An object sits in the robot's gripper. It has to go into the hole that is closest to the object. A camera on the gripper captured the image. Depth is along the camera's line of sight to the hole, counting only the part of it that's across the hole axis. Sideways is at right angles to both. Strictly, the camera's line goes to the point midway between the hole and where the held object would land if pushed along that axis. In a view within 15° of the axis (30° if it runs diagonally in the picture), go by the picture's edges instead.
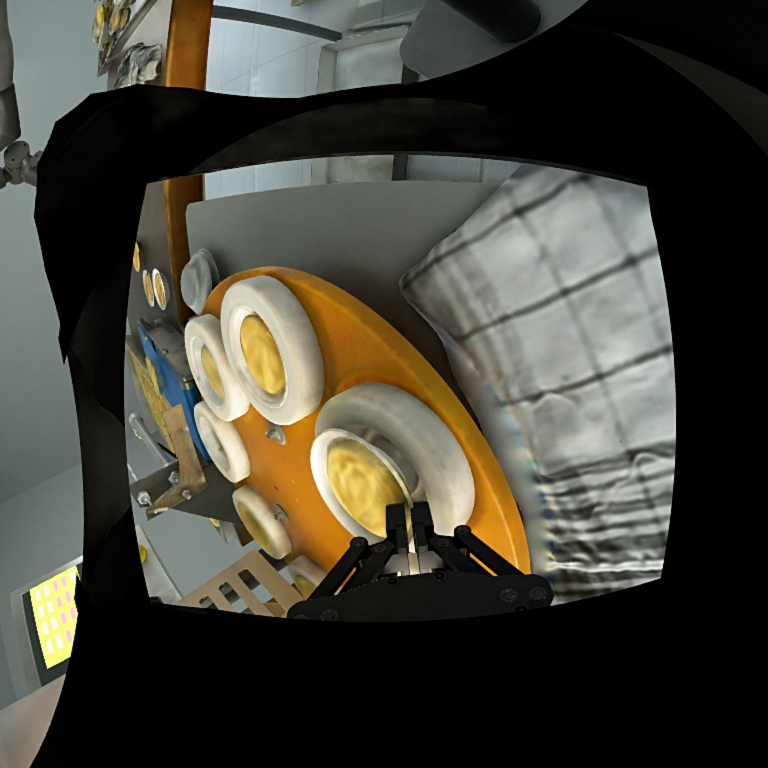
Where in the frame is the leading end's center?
(376, 481)

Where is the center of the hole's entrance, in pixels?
(376, 482)

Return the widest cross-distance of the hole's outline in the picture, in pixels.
127

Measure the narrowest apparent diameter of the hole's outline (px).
67

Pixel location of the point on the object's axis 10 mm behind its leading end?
(363, 490)

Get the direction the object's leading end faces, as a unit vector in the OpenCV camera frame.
[0.65, -0.34, 0.68]

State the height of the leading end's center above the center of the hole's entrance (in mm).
2

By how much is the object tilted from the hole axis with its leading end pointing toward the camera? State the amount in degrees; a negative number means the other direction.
-2

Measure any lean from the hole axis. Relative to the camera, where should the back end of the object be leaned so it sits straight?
Away from the camera

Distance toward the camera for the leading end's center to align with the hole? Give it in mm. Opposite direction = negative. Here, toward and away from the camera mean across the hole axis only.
-5
